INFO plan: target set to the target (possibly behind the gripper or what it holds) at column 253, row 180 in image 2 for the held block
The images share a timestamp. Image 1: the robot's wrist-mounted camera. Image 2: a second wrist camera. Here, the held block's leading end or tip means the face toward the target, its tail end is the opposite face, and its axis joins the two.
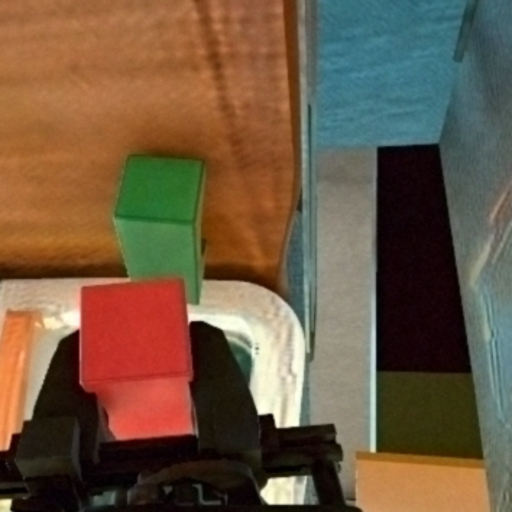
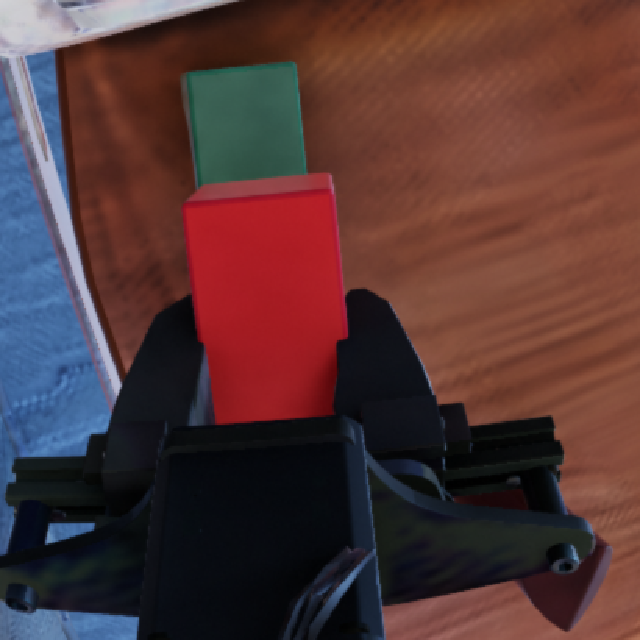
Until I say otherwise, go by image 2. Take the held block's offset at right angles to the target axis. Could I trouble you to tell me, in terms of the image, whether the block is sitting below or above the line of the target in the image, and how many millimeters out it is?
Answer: Below, 25.5 mm
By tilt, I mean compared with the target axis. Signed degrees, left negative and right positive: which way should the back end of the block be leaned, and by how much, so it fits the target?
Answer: +12°
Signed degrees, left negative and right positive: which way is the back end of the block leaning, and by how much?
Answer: -12°
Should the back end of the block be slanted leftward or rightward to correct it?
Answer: It should be slanted rightward.
